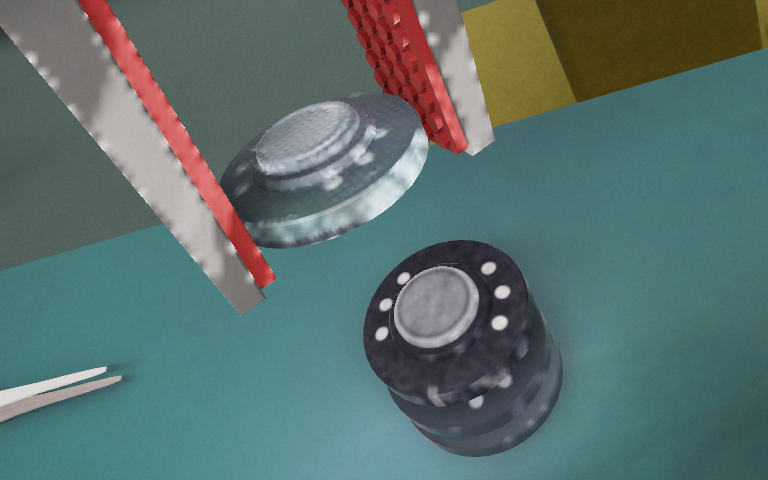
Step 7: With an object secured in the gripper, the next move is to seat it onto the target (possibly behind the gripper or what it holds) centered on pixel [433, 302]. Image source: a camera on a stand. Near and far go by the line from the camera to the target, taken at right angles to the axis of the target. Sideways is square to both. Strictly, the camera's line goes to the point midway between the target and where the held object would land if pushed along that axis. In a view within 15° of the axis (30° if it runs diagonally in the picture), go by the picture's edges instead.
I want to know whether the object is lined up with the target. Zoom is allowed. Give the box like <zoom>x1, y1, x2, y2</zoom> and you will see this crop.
<zoom>170, 20, 560, 410</zoom>
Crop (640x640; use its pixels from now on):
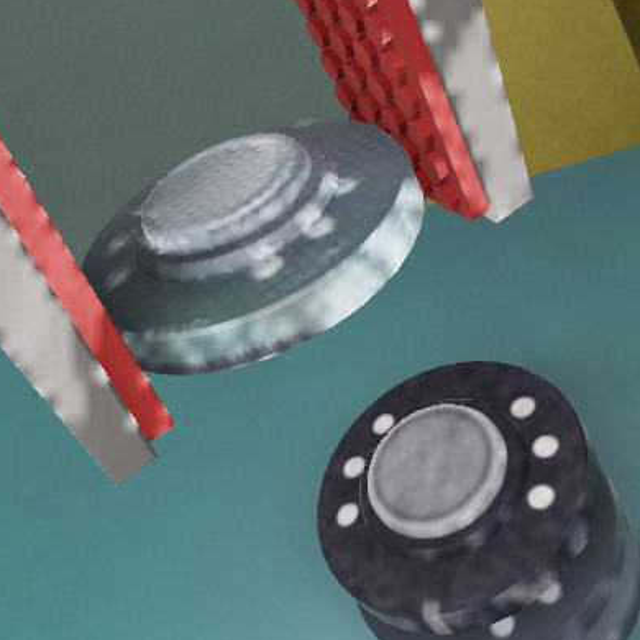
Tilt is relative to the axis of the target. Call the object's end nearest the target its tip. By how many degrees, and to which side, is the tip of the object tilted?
11° to the left
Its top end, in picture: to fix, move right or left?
left
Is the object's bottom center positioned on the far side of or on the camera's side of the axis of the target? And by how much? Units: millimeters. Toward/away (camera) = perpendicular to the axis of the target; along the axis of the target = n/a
Far side, 4.1 mm
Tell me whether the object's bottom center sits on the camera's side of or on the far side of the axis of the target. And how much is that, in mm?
Far side, 4.1 mm
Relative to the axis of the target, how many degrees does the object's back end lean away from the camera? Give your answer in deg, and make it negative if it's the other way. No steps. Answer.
11
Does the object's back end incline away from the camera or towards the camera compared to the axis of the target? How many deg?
Away, 11 degrees
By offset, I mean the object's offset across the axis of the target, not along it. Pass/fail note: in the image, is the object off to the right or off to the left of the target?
Off to the left
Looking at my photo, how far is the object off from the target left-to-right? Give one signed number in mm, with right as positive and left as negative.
-0.7 mm
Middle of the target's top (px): x=431, y=463
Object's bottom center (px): x=258, y=258
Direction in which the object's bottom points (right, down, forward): [0.35, 0.74, 0.57]
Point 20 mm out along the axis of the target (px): x=361, y=376
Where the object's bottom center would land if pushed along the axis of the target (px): x=410, y=446
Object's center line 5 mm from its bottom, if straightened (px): x=234, y=229
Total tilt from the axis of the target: 15 degrees
